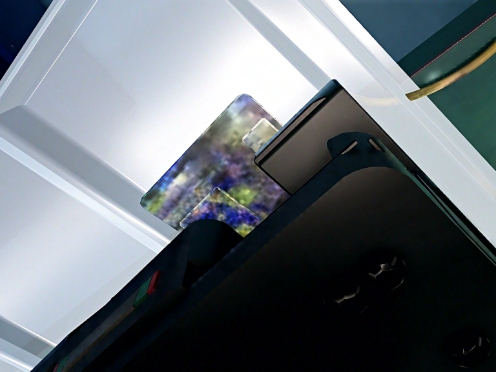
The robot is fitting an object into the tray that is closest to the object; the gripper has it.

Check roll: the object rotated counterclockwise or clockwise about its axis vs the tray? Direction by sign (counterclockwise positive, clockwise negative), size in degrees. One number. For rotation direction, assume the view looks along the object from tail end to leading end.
-1
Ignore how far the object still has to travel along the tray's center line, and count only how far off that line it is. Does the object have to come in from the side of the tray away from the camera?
Yes
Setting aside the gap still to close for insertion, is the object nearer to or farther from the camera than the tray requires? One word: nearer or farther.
farther
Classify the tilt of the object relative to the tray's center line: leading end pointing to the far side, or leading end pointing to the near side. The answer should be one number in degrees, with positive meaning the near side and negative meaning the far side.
5
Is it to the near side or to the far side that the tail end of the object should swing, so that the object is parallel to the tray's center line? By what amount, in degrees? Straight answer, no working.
Near side, 5 degrees
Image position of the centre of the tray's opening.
(255, 178)
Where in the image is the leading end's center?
(255, 202)
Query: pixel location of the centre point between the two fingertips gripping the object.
(259, 202)
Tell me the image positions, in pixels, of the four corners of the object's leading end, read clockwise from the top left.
(243, 89), (369, 201), (263, 286), (136, 202)
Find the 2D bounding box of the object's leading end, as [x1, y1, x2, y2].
[136, 89, 369, 286]
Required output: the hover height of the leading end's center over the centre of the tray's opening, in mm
4.5 mm
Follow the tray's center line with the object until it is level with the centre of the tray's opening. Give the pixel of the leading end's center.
(254, 196)
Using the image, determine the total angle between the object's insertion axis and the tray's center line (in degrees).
5 degrees
